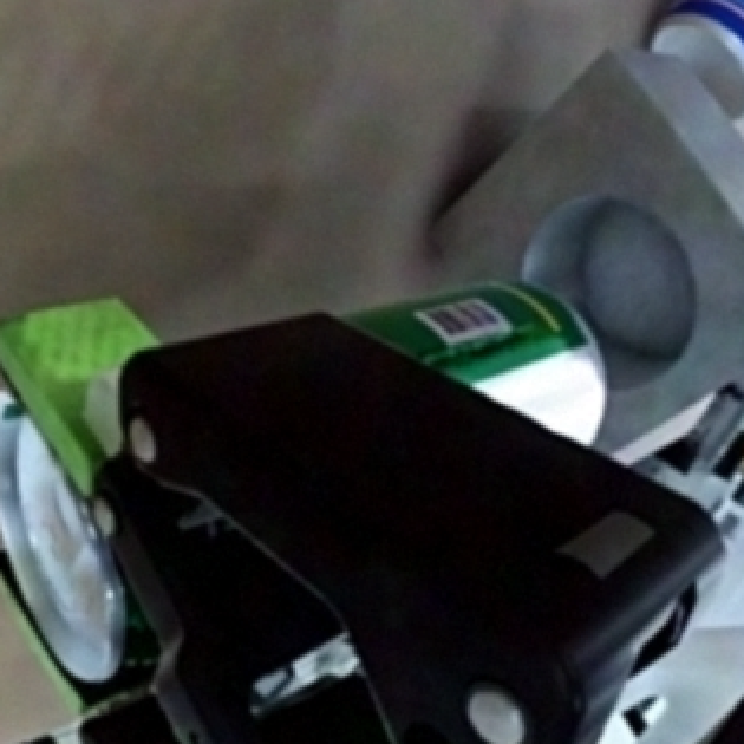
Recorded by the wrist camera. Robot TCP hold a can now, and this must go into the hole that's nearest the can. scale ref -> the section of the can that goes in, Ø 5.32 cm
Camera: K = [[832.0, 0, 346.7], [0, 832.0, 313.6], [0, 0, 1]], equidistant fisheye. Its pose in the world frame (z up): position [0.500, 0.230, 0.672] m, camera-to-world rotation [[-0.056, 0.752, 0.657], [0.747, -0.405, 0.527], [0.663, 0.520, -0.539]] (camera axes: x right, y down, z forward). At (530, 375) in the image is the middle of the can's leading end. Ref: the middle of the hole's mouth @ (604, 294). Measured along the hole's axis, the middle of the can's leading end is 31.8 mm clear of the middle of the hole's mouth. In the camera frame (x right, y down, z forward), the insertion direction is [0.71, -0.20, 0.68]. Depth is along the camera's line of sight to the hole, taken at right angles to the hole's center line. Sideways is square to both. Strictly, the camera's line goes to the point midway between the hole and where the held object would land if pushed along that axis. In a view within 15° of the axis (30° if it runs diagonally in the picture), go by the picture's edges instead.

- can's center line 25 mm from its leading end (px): (468, 397)
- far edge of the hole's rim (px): (531, 328)
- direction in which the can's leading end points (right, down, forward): [0.75, -0.16, 0.64]
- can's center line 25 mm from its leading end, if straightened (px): (473, 402)
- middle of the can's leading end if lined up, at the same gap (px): (546, 317)
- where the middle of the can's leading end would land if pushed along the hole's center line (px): (588, 347)
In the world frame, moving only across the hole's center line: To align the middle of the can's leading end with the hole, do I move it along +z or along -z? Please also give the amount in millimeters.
-z, 2 mm
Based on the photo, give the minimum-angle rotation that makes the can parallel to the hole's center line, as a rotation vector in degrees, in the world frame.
[-4, 1, 0]
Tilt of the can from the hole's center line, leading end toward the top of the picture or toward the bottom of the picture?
down
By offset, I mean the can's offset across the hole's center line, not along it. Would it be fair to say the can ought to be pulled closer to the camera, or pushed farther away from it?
pulled
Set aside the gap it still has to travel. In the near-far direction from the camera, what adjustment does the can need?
Move it nearer the camera.
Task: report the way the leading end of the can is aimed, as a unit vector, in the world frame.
[0.26, 0.96, 0.07]
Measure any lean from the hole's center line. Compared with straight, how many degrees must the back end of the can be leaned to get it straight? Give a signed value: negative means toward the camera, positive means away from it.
-2°
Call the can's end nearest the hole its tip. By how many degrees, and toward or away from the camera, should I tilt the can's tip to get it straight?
2 degrees, away from the camera.
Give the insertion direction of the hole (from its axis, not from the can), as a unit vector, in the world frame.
[0.25, 0.97, 0.00]
